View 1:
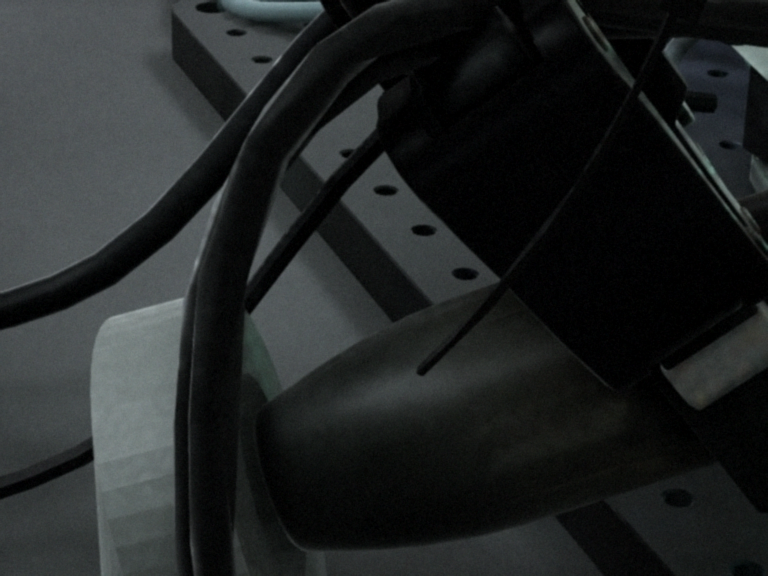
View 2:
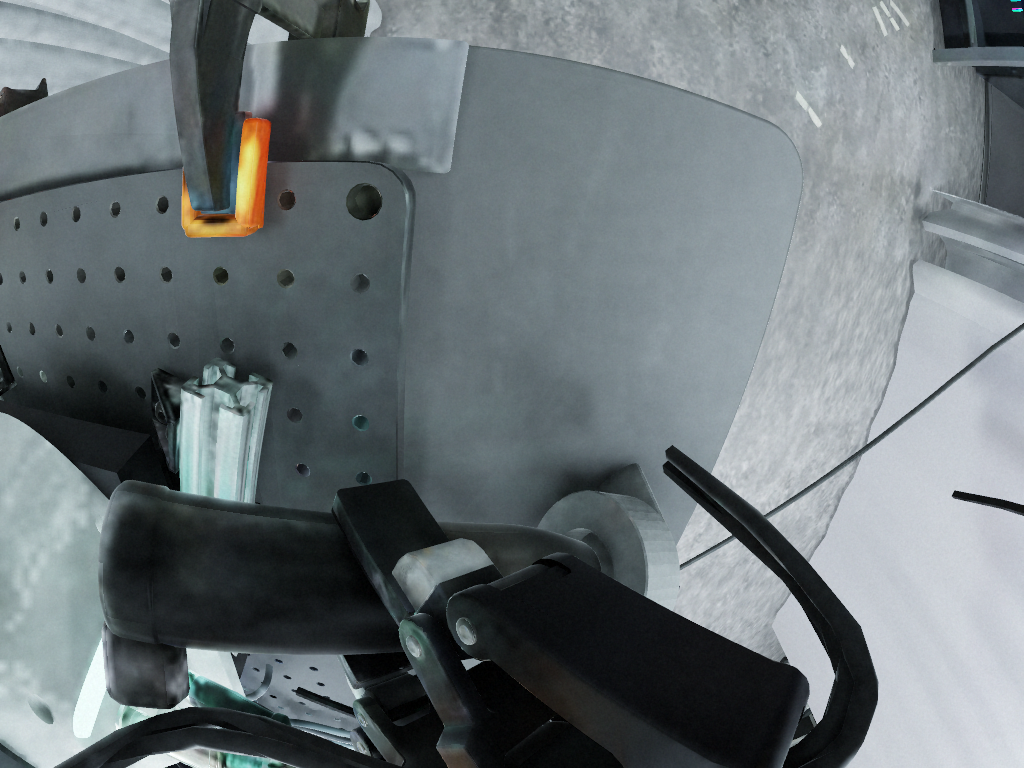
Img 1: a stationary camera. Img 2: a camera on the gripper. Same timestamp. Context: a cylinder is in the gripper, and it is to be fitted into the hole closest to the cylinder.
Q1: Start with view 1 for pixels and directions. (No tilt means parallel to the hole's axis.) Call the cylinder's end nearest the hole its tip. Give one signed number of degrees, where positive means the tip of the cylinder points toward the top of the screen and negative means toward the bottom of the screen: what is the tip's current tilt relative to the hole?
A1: -4

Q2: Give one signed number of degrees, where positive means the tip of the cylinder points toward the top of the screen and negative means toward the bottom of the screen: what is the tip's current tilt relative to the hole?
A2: -4

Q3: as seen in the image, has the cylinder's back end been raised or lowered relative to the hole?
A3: it's been raised.

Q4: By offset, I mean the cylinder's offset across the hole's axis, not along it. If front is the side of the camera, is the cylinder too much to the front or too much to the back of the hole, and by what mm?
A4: Too much to the front, 2.6 mm.

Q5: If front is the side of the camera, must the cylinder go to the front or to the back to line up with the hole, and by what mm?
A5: To the back, 2.6 mm.

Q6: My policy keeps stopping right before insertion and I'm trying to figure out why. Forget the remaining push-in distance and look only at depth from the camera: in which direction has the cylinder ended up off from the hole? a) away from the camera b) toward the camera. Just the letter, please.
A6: b
